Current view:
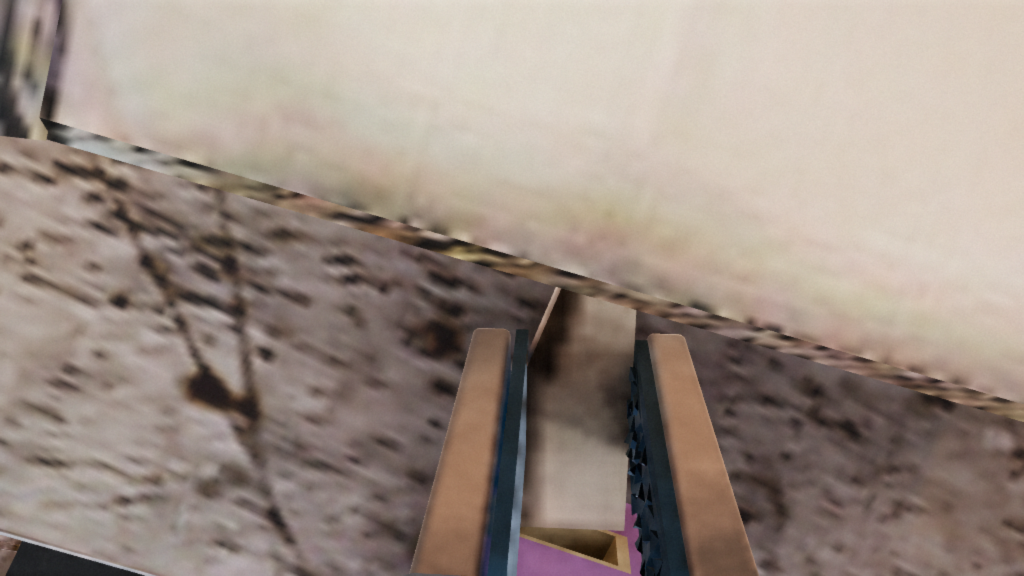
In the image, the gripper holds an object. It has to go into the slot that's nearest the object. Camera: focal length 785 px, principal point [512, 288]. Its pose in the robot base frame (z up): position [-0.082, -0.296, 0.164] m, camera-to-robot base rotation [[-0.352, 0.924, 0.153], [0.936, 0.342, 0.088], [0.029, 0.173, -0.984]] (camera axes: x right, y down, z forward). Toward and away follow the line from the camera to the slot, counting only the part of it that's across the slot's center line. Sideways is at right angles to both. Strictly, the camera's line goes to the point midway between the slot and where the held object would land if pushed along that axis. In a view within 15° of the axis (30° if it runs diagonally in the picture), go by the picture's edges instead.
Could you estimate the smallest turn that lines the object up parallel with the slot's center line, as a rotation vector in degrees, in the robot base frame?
[-5, 2, -20]

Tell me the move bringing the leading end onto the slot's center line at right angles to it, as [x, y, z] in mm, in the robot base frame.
[0.0, 0.3, 0.1]

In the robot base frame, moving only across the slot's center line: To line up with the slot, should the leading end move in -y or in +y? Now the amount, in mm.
0.3 mm +y

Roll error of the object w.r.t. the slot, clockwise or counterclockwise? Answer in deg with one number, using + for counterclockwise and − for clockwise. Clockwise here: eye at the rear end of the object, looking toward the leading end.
0

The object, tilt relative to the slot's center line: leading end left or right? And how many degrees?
20° right

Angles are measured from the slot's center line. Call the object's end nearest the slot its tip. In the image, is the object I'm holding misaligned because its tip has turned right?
Yes

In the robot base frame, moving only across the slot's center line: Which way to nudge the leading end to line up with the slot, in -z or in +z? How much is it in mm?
0.1 mm +z

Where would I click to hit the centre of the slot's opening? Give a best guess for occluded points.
[565, 533]

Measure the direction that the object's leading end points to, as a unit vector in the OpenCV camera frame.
[0.00, 0.93, 0.37]

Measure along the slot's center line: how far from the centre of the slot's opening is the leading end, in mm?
3.5 mm

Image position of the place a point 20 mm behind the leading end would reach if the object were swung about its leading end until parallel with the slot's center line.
[617, 429]

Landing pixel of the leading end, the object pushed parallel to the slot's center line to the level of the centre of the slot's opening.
[564, 532]
